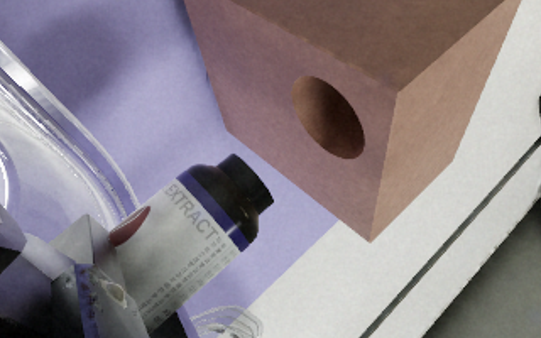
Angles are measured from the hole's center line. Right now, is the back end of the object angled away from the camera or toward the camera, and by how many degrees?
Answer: Away from the camera, 6 degrees
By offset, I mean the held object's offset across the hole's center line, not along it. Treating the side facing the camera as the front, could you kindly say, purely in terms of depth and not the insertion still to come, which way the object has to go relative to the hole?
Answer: Toward the back
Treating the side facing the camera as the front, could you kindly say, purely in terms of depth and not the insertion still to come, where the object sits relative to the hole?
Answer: In front of it
